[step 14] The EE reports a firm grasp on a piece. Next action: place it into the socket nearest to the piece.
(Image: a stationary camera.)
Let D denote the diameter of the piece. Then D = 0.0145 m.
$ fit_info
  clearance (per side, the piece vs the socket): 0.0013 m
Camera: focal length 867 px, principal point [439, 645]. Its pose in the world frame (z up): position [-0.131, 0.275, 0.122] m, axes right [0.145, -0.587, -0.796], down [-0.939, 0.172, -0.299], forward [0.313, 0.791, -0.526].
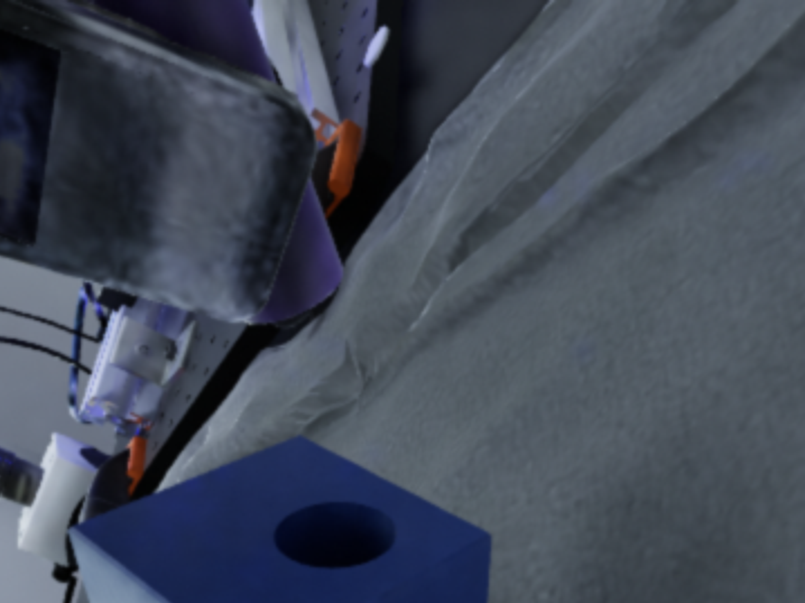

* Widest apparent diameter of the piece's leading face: 119 px
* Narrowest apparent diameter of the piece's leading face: 52 px
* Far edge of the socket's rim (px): [332, 502]
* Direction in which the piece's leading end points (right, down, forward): [0.25, 0.63, 0.74]

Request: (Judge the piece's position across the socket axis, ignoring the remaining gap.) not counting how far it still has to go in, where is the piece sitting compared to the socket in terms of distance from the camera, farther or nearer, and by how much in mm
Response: farther, 6 mm

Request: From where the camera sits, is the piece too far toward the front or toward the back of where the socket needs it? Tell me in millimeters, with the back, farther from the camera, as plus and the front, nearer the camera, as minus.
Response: +6 mm

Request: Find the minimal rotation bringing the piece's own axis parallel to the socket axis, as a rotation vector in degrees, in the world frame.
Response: [12, 13, 4]

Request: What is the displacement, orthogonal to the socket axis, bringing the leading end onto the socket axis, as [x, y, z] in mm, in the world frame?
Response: [-3.8, -5.2, -2.5]
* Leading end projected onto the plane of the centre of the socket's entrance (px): [308, 512]

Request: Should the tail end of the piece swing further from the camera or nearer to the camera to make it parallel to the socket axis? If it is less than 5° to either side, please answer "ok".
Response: Further
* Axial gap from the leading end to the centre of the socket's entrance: 31 mm

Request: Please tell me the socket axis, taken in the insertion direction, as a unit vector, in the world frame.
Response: [-0.52, 0.65, -0.55]
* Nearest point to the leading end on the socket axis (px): [319, 306]
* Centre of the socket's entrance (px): [335, 533]

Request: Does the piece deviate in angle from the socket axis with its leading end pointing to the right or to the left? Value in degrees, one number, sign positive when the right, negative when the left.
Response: 17
